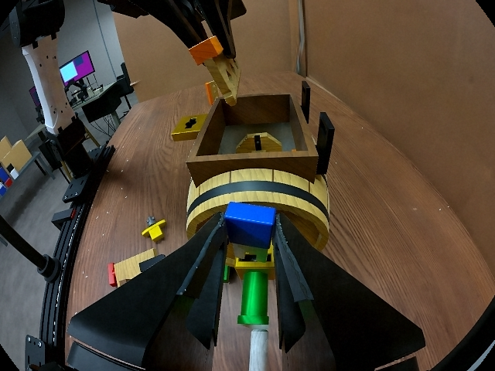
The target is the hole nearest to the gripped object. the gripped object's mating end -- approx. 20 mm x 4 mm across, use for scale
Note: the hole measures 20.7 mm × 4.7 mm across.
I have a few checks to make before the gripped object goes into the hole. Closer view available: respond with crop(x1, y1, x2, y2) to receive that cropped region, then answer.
crop(200, 190, 300, 290)
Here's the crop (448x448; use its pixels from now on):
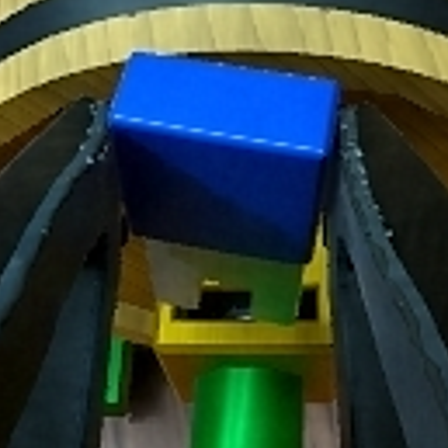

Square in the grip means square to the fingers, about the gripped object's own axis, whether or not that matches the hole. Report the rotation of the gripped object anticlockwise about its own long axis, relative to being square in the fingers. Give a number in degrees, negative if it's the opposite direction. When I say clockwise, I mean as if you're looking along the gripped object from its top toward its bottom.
-10

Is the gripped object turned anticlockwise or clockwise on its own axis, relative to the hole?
Clockwise

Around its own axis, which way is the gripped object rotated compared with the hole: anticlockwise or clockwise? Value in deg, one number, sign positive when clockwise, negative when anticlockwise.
9

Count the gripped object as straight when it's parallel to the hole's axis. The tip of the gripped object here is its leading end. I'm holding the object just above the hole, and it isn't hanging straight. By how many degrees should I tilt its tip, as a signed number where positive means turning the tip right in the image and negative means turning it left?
5°

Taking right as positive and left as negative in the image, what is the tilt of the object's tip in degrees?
-5°

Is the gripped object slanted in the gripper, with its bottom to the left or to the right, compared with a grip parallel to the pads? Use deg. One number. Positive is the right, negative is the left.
0

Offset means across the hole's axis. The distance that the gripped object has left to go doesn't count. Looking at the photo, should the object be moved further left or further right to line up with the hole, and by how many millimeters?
Further right, 2.9 mm

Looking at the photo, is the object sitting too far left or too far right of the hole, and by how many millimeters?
Too far left, 2.9 mm

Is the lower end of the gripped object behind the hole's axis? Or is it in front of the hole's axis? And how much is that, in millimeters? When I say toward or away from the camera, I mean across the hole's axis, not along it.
In front, 3.0 mm

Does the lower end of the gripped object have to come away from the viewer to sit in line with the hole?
Yes
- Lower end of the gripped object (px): (227, 309)
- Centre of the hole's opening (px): (245, 302)
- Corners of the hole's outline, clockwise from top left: (177, 286), (316, 285), (316, 318), (174, 318)
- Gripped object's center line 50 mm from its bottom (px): (225, 103)
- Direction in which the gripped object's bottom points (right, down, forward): [0.02, 0.70, 0.71]
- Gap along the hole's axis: 5.8 mm
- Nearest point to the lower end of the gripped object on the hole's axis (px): (242, 287)
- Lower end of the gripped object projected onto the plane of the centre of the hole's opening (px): (231, 324)
